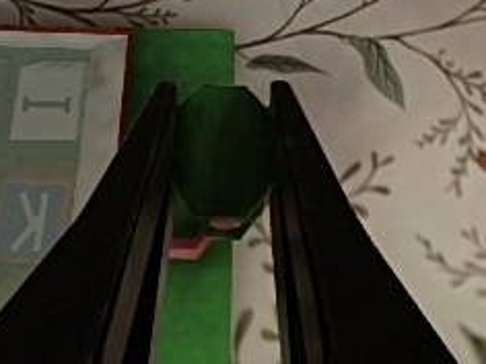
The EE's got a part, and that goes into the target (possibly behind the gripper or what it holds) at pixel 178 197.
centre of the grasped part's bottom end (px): (225, 192)
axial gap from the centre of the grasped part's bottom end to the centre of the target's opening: 11.4 mm
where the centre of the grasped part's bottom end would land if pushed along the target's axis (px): (224, 178)
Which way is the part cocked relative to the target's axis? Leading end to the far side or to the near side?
far side
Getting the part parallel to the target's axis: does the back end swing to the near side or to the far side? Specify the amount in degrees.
25 deg to the far side
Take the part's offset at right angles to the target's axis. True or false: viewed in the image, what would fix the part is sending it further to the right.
False
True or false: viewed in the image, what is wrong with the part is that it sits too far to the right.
True
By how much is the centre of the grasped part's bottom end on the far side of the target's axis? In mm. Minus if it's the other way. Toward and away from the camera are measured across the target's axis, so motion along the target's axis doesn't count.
-5.5
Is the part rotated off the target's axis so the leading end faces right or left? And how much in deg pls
3 deg right
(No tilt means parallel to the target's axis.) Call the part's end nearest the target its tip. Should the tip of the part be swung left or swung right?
It should be swung left.
